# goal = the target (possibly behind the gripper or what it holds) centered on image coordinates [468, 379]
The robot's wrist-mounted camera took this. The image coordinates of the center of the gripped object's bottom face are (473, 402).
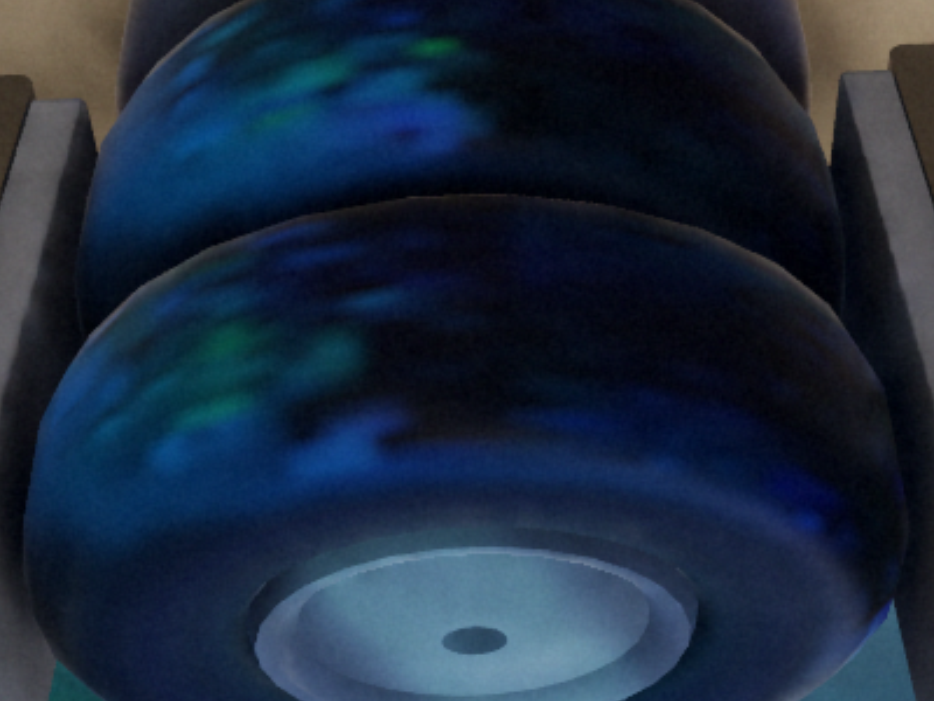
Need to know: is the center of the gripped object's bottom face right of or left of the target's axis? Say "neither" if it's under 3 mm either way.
neither
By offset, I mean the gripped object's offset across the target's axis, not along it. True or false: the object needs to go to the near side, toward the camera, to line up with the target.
False
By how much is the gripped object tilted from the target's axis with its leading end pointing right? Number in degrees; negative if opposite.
0.5
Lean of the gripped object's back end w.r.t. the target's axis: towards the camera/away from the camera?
away
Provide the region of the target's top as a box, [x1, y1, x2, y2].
[106, 139, 817, 560]
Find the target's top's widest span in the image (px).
711 px
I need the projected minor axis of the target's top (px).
421 px
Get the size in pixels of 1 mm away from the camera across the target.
10.5
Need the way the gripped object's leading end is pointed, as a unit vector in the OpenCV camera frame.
[-0.06, -0.75, 0.66]
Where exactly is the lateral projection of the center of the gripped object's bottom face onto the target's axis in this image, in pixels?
(469, 418)
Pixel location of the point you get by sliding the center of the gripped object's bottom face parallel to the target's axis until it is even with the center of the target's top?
(472, 362)
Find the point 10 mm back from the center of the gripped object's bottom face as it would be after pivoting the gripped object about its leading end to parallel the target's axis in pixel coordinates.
(476, 568)
